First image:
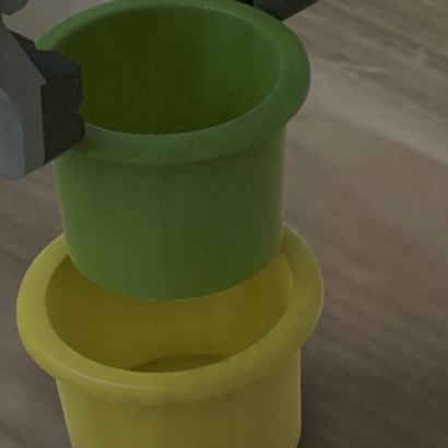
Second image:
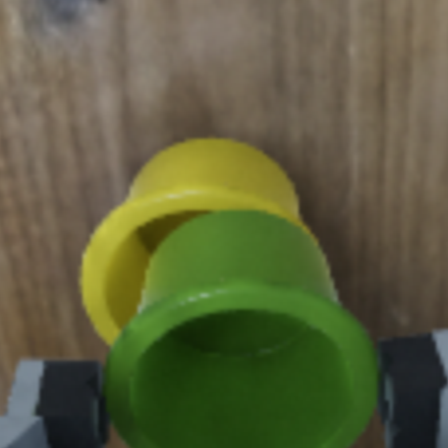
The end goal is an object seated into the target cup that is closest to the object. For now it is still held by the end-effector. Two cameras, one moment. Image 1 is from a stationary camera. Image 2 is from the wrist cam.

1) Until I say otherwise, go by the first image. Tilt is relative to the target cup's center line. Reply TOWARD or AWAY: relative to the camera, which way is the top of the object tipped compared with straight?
AWAY
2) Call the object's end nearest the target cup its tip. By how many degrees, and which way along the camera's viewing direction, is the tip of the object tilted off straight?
3° toward the camera
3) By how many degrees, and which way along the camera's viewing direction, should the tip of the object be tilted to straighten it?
3° away from the camera
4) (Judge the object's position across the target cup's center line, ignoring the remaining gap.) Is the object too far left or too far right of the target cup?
right
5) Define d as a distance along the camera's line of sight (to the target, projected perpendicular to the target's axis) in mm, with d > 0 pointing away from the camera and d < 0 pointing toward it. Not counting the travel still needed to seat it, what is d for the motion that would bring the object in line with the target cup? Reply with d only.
-9.5
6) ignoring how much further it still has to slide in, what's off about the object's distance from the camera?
it's too far
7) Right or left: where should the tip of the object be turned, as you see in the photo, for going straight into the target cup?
right
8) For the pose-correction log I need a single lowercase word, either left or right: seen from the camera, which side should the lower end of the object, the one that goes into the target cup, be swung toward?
right
